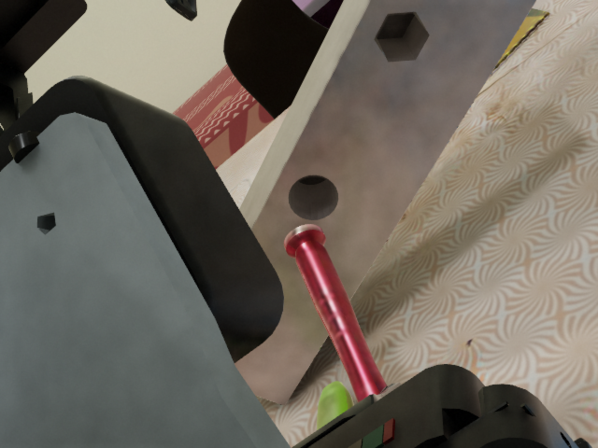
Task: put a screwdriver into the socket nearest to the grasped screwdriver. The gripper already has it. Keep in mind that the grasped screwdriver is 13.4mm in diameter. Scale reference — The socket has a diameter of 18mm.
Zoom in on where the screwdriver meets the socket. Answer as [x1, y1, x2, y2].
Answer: [130, 130, 380, 380]
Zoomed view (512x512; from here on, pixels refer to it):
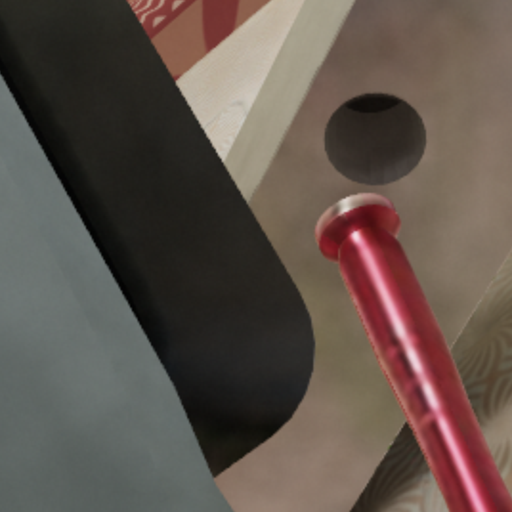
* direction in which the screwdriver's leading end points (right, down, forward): [-0.31, -0.70, 0.65]
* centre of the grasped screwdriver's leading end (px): (353, 219)
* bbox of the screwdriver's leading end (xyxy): [312, 188, 393, 248]
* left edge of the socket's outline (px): (323, 142)
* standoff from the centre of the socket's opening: 29.9 mm
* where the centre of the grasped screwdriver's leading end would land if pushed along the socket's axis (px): (350, 137)
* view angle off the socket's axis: 26°

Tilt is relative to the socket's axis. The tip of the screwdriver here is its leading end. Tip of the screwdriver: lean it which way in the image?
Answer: Right

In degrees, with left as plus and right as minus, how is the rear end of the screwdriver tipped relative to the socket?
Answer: -16°
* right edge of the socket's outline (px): (426, 137)

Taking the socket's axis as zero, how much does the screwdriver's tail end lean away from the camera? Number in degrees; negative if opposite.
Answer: 20
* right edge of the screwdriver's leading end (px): (393, 207)
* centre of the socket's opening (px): (375, 139)

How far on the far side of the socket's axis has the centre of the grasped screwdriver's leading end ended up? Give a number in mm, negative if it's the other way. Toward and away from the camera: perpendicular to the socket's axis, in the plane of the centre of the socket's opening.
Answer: -0.8
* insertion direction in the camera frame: [-0.01, -0.47, 0.88]
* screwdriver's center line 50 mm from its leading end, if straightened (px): (360, 407)
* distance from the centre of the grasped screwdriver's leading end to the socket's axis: 4.5 mm
